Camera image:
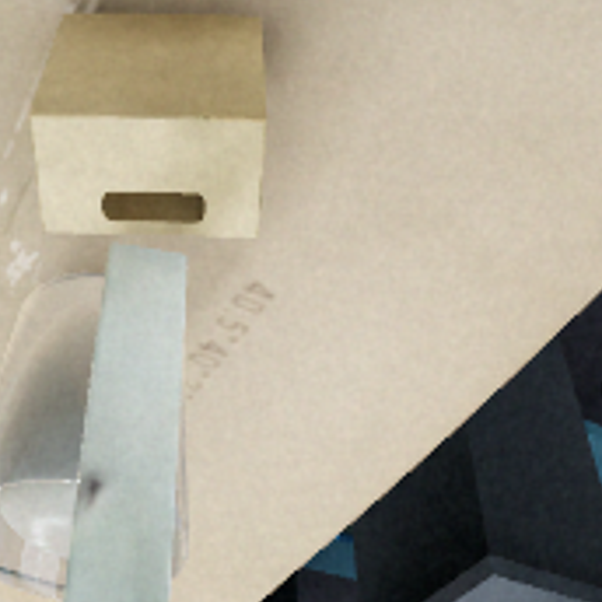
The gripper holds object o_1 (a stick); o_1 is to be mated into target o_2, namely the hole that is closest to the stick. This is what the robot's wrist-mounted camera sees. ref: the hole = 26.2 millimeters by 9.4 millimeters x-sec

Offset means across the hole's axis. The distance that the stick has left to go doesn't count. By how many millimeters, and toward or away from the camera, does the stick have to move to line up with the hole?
13.7 mm toward the camera.

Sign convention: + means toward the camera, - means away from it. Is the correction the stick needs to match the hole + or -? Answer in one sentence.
The correction is +.

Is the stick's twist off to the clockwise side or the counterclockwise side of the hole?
clockwise

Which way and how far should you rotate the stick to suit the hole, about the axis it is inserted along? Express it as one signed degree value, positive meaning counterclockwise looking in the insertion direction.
+7.5°

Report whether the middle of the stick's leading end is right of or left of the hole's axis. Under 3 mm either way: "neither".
neither
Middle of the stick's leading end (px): (148, 252)
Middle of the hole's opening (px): (153, 207)
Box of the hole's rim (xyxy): [101, 191, 205, 223]
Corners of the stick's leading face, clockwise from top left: (109, 241), (187, 251), (185, 263), (108, 253)
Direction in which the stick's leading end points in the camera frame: [0.05, -0.74, 0.68]
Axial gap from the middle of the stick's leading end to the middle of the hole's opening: 1.5 mm
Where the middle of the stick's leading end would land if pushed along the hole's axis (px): (148, 248)
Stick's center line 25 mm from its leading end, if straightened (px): (140, 320)
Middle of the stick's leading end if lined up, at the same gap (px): (152, 210)
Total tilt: 1.3°
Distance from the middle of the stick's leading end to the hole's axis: 13.7 mm
